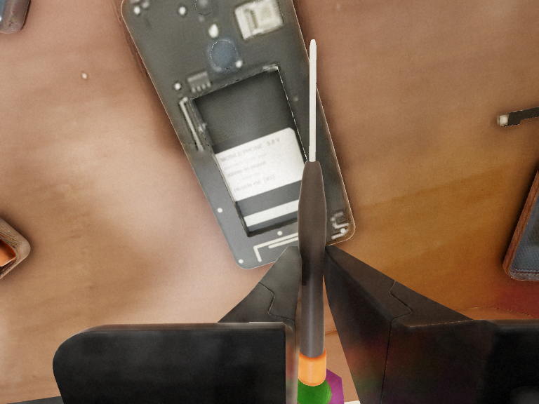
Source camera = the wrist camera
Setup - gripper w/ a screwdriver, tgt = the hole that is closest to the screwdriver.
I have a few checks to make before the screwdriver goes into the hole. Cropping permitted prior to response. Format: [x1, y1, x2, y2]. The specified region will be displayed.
[250, 264, 390, 404]
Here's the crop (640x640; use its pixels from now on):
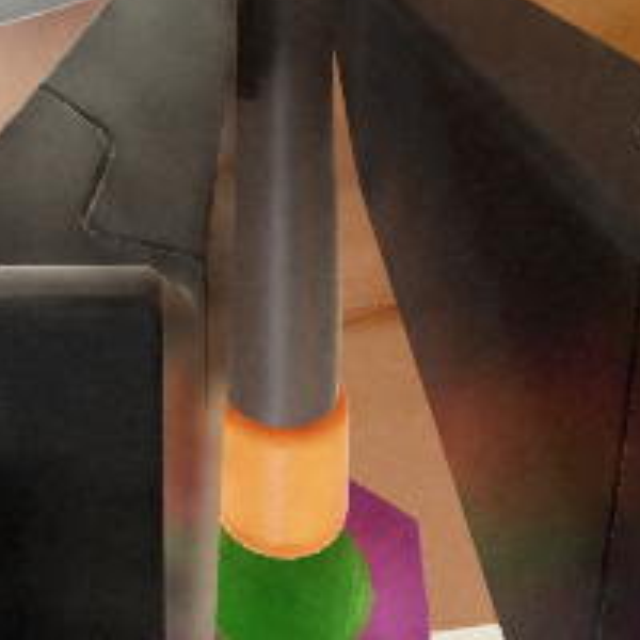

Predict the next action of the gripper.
Swing the screwdriver's rear end 5° right and 7° to the near side, pivoting on its leading end. Move the screwdriver 0.004 m to the near side. Then slide it straight in.

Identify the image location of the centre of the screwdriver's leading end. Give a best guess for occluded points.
(279, 511)

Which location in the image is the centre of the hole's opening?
(278, 574)

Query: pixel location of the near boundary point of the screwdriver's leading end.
(272, 566)

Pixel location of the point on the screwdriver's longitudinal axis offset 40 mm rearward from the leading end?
(281, 87)

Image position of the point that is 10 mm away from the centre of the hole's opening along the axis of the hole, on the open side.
(288, 486)

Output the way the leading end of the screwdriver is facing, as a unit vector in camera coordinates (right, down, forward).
[0.03, 0.98, 0.20]

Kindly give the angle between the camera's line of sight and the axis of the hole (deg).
38°

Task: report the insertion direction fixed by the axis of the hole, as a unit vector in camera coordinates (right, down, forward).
[-0.03, 0.94, 0.34]

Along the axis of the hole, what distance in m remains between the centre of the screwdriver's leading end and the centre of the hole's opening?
0.002 m

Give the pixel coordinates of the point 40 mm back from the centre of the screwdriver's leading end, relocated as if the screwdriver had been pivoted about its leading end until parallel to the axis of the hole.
(321, 128)

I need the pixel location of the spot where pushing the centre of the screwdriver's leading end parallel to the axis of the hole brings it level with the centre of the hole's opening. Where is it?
(277, 529)
